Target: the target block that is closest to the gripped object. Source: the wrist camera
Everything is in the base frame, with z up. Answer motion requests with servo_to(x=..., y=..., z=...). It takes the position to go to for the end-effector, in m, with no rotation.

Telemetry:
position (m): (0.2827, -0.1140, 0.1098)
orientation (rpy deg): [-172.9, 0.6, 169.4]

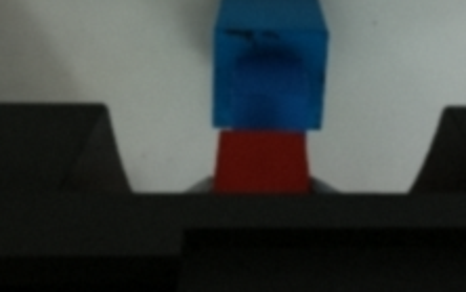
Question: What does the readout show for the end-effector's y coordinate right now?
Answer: -0.1140
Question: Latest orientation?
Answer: [-172.9, 0.6, 169.4]
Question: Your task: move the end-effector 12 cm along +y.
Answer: servo_to(x=0.2827, y=0.0060, z=0.1098)
